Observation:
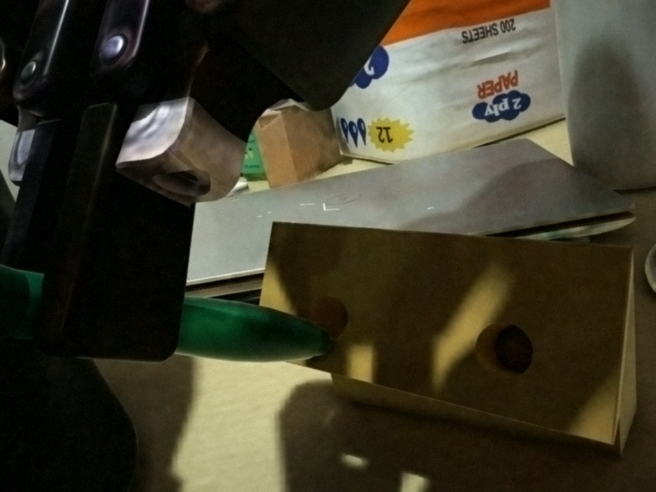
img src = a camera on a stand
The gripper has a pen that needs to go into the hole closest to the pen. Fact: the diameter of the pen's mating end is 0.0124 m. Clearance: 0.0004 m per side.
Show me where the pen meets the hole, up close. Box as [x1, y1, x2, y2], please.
[190, 220, 390, 420]
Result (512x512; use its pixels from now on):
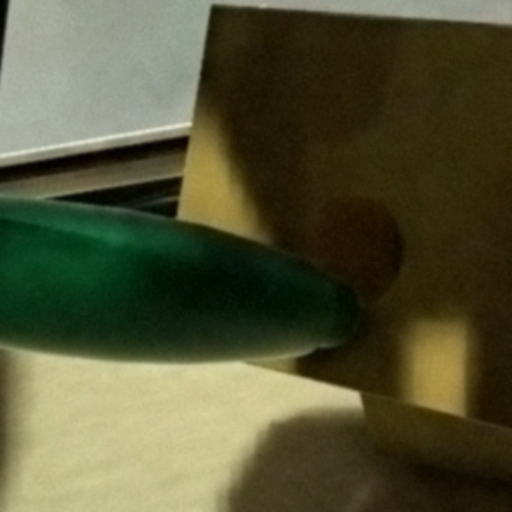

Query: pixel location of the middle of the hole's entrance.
[352, 249]

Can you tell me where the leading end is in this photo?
[334, 311]

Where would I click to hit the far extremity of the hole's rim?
[303, 249]

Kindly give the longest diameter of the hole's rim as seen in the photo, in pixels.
116 px

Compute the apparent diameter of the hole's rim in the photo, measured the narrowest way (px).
98 px

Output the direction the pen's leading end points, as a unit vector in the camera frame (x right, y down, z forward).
[0.50, 0.22, 0.84]

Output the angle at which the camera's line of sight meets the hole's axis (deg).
31 degrees

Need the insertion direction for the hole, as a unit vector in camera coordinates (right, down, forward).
[0.52, 0.15, 0.84]

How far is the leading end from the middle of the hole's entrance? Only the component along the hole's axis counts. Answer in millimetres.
4 mm

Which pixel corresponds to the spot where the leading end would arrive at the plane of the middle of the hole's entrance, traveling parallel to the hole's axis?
[352, 311]

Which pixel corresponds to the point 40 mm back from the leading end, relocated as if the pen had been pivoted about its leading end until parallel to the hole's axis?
[87, 315]

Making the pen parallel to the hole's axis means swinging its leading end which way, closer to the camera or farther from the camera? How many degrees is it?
Closer, 1 degree

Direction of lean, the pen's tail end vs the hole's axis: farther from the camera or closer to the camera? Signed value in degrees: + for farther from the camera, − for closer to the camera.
-1

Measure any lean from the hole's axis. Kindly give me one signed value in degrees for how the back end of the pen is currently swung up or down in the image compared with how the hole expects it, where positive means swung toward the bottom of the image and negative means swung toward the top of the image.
-4°

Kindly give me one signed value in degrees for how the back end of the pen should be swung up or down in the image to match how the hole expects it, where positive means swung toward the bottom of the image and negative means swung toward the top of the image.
+4°
